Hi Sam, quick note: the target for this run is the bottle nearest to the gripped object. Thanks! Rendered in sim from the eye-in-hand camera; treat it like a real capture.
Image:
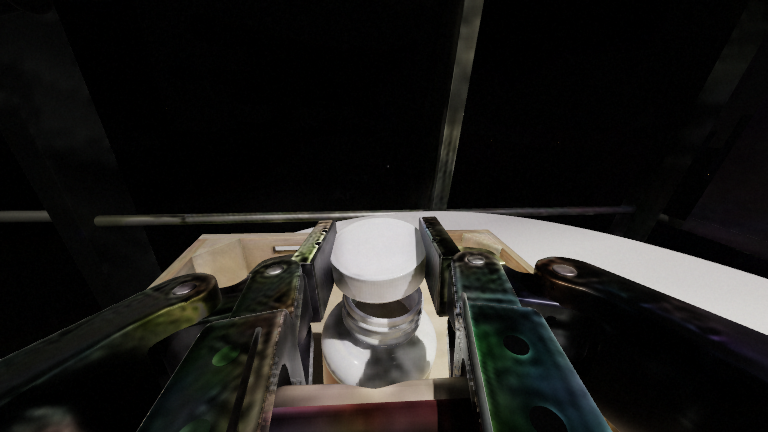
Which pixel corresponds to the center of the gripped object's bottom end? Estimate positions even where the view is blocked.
(379, 264)
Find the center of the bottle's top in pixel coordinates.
(383, 289)
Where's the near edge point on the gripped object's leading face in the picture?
(375, 303)
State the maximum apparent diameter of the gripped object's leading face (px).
95 px
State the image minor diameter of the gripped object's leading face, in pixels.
66 px
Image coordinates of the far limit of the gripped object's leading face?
(381, 237)
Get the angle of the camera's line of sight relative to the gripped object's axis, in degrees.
47.3°
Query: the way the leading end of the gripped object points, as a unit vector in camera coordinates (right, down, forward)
[0.04, 0.86, 0.52]
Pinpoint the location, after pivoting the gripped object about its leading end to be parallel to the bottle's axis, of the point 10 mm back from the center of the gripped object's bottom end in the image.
(380, 244)
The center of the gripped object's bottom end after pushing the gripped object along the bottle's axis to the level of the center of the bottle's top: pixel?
(377, 288)
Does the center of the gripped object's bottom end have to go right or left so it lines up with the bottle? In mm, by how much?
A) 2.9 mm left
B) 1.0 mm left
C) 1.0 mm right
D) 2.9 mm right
D
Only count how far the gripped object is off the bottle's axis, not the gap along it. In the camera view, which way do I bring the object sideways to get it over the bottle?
To the right
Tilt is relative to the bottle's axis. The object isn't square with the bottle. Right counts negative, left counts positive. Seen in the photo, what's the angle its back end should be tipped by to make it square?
-6.4°
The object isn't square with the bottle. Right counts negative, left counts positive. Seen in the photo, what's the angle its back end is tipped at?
6.4°
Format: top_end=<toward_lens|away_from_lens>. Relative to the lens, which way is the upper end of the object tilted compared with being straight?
top_end=toward_lens
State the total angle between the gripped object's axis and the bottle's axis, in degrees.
9.1°
